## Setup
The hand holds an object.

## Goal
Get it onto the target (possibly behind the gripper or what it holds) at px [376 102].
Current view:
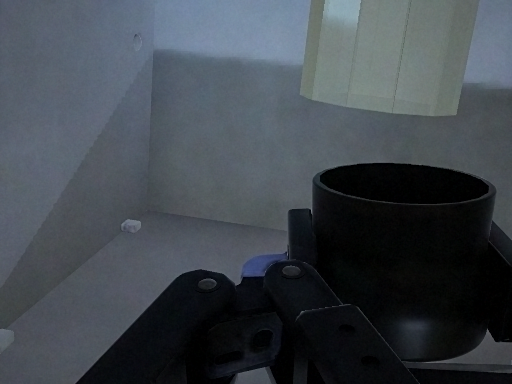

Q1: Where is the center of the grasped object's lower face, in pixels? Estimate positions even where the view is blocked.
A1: (401, 180)

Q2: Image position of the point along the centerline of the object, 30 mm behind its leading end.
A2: (394, 284)

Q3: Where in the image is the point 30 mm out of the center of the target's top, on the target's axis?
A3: (359, 208)

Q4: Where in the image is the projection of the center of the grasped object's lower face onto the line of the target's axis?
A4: (366, 169)

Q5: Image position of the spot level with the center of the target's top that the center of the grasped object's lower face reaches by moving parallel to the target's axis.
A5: (413, 109)

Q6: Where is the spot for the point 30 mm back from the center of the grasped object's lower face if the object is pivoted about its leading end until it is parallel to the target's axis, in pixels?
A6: (382, 282)

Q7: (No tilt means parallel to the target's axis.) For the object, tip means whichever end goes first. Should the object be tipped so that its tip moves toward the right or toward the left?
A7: Its tip should move toward the right.

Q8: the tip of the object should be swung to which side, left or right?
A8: right

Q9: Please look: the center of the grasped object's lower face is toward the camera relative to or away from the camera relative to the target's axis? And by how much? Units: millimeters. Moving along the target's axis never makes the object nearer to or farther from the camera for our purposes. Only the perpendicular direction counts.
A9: Unclear from this view: somewhere between 9.0 mm toward and 2.0 mm away. A closer look or another angle would help.

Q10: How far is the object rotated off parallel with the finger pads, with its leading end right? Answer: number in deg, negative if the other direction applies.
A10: 0
